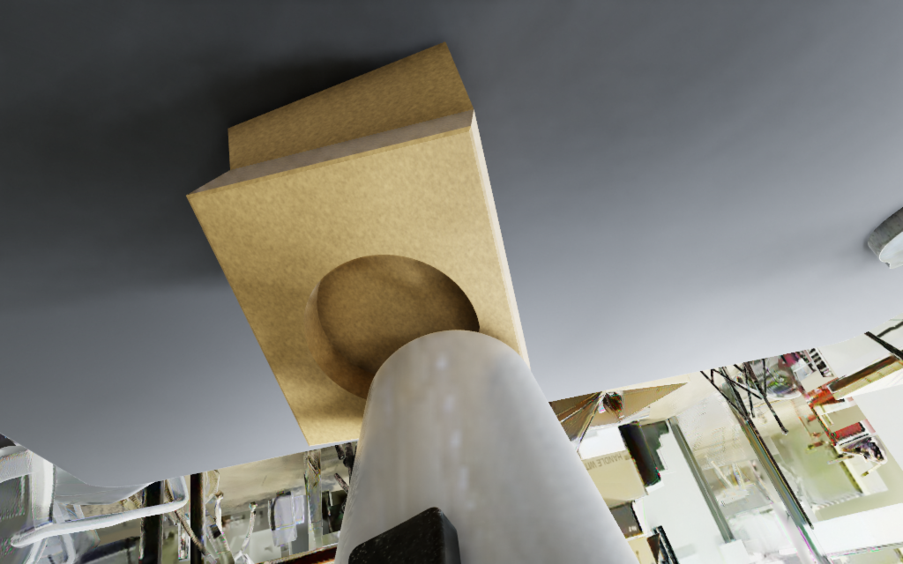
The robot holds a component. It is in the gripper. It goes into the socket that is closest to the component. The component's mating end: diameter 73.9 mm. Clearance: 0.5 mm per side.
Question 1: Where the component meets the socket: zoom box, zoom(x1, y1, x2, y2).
zoom(140, 44, 660, 564)
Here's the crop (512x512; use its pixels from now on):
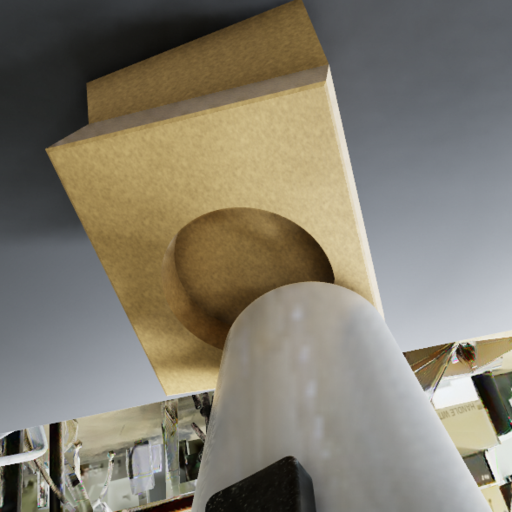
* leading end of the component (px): x=307, y=353
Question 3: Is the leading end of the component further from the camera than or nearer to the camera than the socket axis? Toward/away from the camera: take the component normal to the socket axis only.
further
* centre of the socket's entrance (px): x=247, y=287
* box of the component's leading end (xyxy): [224, 280, 387, 419]
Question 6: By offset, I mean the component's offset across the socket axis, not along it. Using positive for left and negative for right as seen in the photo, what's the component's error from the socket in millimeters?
-30.7 mm
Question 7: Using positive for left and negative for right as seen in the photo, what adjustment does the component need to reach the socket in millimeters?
+30.7 mm
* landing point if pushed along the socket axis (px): x=308, y=340
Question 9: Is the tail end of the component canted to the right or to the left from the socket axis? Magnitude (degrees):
right, 8°
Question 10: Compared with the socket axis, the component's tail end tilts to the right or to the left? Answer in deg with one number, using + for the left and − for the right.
-8
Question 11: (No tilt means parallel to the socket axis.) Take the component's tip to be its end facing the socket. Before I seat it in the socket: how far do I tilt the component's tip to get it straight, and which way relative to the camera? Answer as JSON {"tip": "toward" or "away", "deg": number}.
{"tip": "toward", "deg": 7}
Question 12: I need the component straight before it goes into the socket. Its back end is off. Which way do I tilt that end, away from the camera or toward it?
Away from the camera.
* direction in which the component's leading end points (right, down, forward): [-0.09, -0.36, 0.93]
